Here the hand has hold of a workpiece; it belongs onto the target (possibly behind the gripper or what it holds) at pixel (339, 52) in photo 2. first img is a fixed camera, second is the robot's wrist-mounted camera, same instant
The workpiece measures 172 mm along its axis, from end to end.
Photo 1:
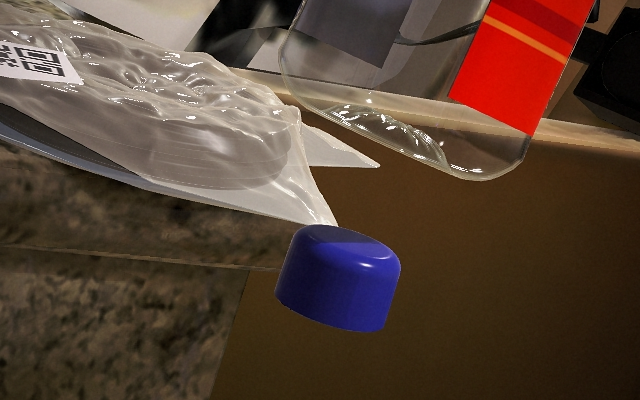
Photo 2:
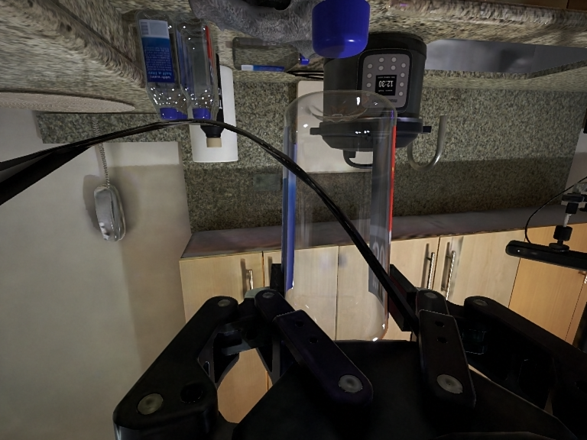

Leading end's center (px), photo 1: [384, 143]
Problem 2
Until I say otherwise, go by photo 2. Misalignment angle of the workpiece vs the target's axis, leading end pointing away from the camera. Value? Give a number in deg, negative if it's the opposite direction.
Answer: +13
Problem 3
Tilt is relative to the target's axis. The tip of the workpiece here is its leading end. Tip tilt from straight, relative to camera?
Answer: 13° away from the camera.
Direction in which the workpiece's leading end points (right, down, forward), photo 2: [0.02, -1.00, -0.06]
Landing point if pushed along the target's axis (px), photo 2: [339, 52]
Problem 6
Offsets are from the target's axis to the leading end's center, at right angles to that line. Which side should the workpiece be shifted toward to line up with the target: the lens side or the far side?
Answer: the far side
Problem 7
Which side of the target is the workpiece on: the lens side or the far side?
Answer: the lens side
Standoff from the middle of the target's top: 28 mm
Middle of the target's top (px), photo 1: [351, 240]
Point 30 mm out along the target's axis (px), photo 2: [337, 109]
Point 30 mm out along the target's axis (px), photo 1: [384, 137]
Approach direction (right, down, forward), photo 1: [-0.29, 0.92, 0.24]
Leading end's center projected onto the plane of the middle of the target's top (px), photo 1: [352, 240]
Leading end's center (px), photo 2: [337, 105]
